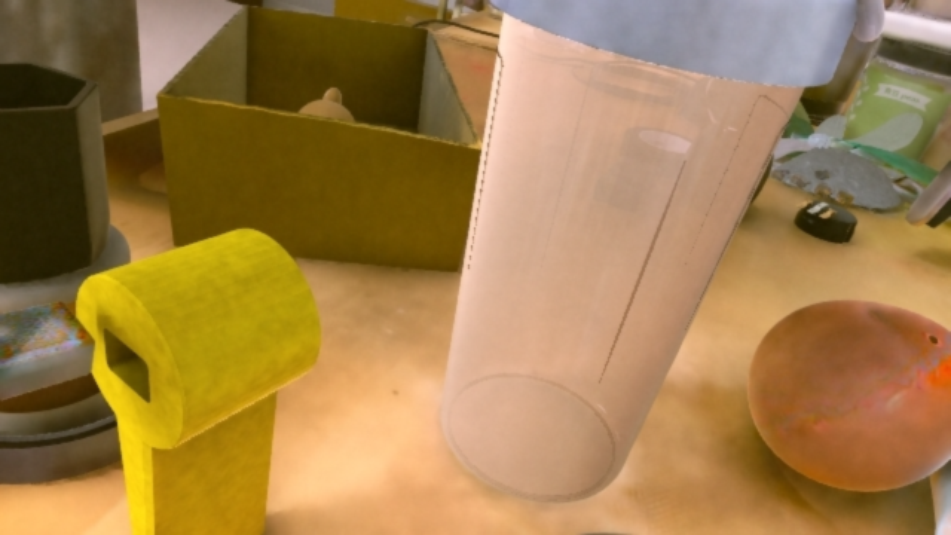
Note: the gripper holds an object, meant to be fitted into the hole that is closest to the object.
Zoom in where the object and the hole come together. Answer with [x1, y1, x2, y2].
[0, 240, 240, 480]
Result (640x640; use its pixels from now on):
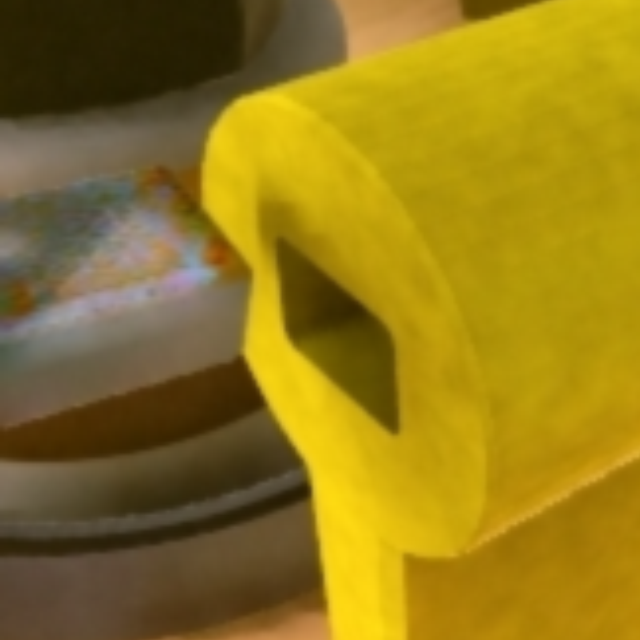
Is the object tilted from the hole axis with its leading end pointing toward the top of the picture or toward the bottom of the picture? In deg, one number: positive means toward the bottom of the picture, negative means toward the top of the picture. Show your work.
Leading end at [210, 258]
10 mm back along its center line: [52, 297]
If it were straight, that would be at [58, 315]
The difference has a component of 18.4 px toward the top of the picture
At about 15.06 px/mm, that's 18.4 / 15.06 = 1.2 mm
Its tail end leans asin(1.2 / 10) = 7° that way, so its leading end points toward the bottom of the picture
=> +7
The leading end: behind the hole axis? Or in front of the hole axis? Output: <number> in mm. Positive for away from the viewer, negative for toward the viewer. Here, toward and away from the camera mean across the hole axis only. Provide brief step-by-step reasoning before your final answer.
Leading end at [210, 258], hole at [336, 335]
Gap along the axis ≈ 5.4 mm
Pushed straight in, it lands at [285, 229]
Its miss has a component of 2.1 px away from the viewer
Scale that way ≈ 5.53 px/mm
Offset = 2.1 / 5.53 = 0.4 mm
=> +0.4
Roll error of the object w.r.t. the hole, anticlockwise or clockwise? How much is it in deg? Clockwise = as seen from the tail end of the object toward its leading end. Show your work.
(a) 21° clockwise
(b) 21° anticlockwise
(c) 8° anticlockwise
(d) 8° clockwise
Across its leading end, its midline runs from [205, 304] to [215, 210]
Matched to the hole, that would run from [209, 308] to [211, 205]
So it's rolled about 8° clockwise
=> d
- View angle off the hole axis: 69°
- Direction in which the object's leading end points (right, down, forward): [0.60, -0.19, 0.78]
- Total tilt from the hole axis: 7°
